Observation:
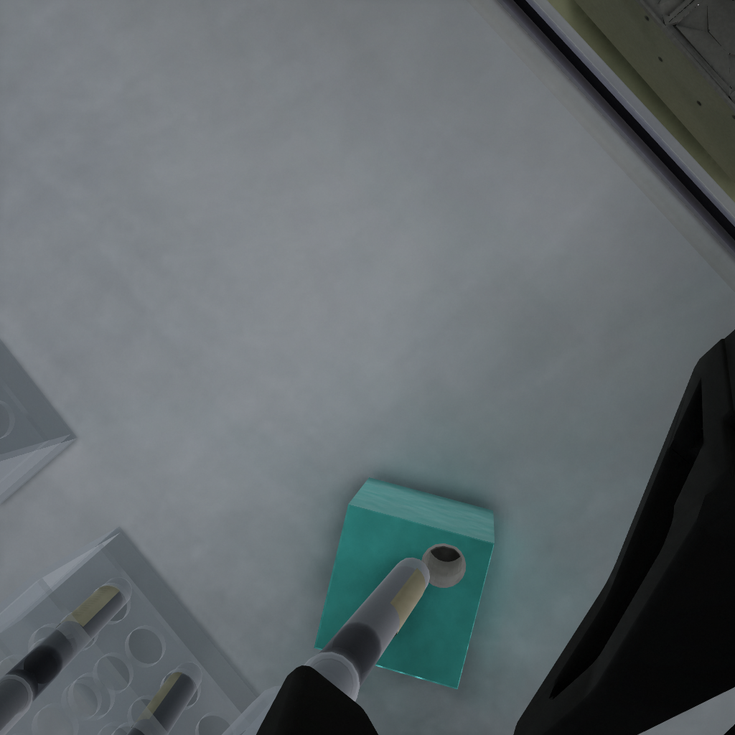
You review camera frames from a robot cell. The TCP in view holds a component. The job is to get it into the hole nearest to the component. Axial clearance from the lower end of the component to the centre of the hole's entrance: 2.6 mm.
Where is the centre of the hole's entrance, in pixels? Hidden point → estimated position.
(442, 565)

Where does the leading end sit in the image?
(413, 573)

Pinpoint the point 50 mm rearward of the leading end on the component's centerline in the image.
(370, 629)

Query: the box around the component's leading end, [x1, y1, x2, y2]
[397, 556, 430, 589]

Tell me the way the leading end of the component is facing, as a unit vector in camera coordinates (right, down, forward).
[0.23, -0.01, 0.97]

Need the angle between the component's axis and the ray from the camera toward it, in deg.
17.2°

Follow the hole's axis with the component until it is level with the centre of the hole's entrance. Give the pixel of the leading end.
(414, 570)

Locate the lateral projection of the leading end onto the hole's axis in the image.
(442, 567)

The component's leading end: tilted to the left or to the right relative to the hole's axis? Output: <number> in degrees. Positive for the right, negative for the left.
6.1

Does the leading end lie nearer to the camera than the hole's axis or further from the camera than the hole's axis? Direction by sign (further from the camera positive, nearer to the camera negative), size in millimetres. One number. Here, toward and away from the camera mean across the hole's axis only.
3.4

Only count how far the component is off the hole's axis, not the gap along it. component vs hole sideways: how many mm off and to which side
7.1 mm, left
